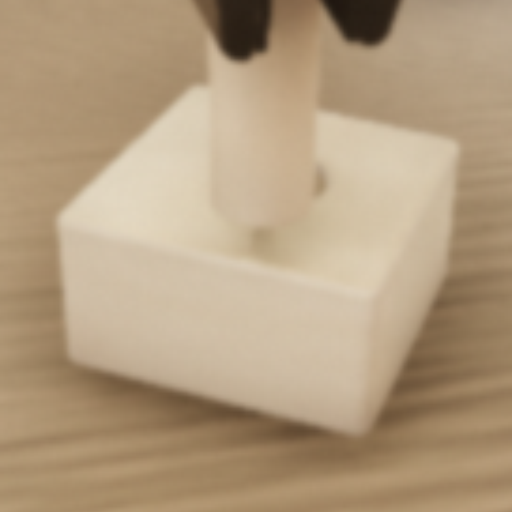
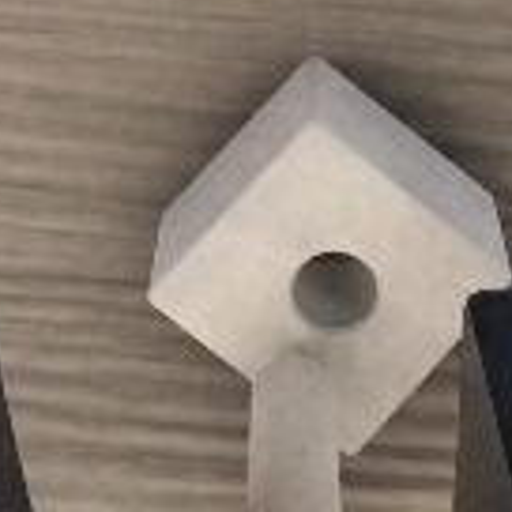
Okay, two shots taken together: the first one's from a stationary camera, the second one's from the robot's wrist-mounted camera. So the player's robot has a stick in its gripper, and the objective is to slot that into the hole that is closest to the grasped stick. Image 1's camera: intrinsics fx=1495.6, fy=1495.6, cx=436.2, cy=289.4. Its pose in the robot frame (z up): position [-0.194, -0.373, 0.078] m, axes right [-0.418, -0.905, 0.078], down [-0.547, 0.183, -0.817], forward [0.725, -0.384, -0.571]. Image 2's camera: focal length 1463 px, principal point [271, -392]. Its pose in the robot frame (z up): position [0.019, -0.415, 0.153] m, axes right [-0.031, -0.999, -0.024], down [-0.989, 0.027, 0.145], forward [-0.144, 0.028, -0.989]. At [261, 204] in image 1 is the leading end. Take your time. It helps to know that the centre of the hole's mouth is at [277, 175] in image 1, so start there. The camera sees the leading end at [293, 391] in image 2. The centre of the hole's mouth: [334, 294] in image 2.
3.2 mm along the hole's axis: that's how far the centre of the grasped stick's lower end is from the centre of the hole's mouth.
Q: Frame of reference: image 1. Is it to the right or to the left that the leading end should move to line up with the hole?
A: right
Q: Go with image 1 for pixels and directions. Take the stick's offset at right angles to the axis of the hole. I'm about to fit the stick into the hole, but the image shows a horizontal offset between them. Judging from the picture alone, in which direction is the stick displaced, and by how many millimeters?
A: Left, 1.4 mm.
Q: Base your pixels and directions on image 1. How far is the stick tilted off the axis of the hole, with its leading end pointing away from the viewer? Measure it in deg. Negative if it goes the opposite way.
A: -2.6
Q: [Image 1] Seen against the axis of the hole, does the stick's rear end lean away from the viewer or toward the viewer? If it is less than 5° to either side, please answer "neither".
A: neither
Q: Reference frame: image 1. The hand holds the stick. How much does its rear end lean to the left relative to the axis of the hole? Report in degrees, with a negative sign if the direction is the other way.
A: -0.1
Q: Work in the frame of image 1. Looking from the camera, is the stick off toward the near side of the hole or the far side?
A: Near side
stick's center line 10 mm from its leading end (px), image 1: [263, 100]
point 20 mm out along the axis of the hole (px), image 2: [338, 420]
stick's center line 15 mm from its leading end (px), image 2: [293, 488]
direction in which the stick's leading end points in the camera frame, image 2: [0.01, -0.10, 0.99]
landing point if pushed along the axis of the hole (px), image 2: [293, 372]
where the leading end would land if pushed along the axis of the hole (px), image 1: [261, 235]
